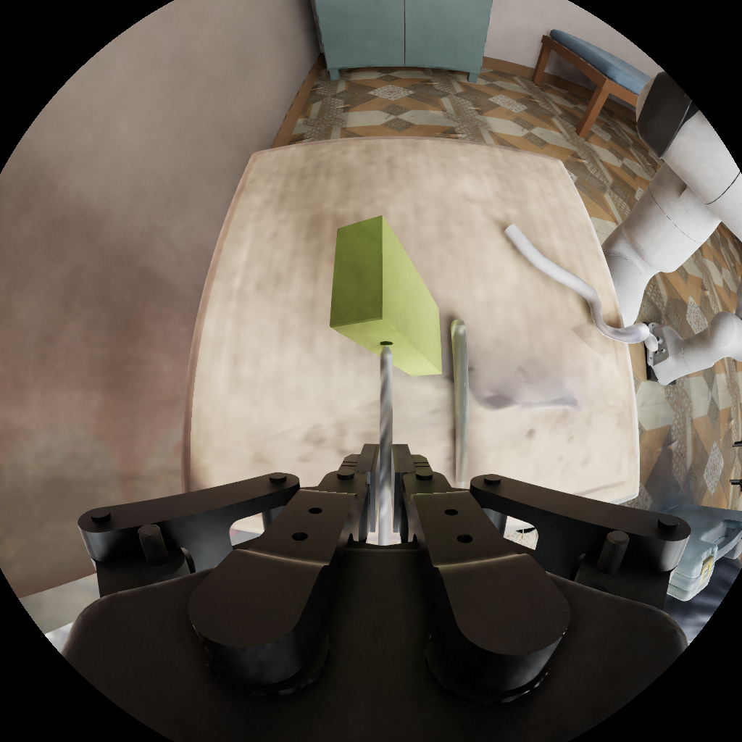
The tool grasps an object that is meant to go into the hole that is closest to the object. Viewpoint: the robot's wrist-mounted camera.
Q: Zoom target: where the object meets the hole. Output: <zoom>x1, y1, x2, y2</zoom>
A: <zoom>340, 300, 440, 400</zoom>
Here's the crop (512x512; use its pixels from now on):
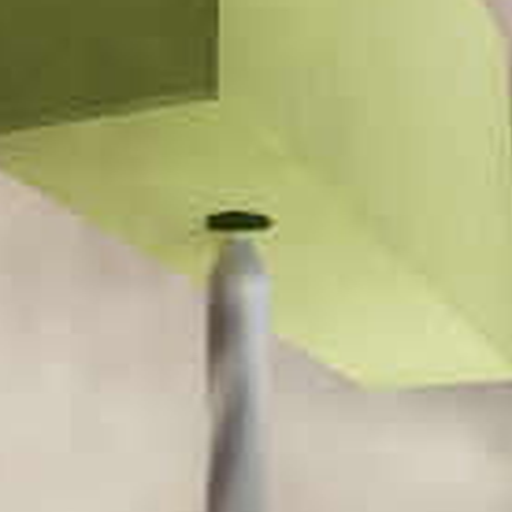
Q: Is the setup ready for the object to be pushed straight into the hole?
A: No. Tilt the object's rear end 13° closer to the camera, pivoting on its leading end. Then push it straight in.
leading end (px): [237, 239]
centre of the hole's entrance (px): [236, 222]
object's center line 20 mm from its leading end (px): [237, 490]
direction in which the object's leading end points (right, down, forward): [0.00, -1.00, -0.02]
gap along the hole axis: 0.001 m
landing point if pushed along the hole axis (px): [237, 223]
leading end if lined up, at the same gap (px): [236, 238]
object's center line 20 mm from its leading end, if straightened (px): [236, 489]
